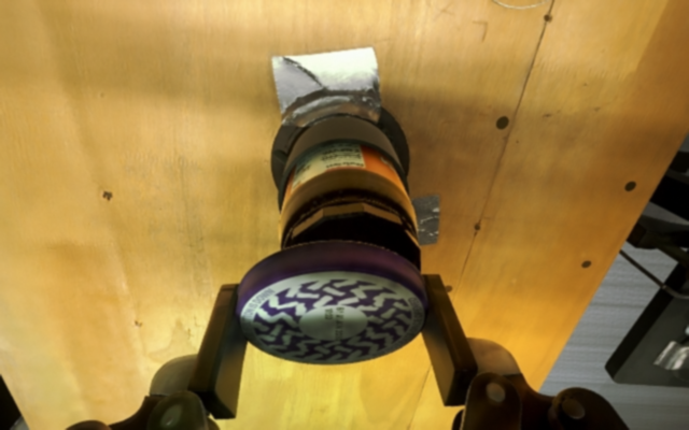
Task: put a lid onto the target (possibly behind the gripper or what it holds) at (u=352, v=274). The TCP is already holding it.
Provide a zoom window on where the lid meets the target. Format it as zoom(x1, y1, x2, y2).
zoom(160, 90, 500, 430)
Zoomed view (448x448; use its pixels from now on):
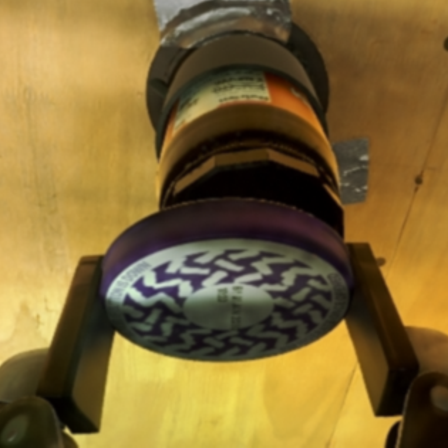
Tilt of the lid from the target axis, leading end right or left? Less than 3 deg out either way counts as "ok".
ok
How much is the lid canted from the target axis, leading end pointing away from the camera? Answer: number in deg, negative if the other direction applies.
-16
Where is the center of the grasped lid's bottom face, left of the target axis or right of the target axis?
Left
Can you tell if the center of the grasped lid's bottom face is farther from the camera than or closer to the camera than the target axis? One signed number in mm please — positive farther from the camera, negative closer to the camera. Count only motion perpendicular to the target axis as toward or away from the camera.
-4.7
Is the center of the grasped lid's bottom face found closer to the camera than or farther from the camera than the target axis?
Closer
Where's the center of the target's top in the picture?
(253, 242)
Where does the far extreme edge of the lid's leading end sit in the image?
(234, 334)
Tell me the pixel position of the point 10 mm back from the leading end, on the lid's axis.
(228, 312)
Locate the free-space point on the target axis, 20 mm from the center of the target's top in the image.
(257, 285)
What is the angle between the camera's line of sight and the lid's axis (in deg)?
58
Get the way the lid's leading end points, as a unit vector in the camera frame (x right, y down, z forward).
[-0.04, -0.69, 0.72]
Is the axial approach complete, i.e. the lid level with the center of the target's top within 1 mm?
No
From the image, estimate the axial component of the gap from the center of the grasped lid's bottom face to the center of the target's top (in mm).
21.5
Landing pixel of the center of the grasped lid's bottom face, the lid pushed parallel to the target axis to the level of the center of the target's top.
(226, 232)
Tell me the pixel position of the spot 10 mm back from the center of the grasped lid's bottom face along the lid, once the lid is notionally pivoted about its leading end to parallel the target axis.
(228, 305)
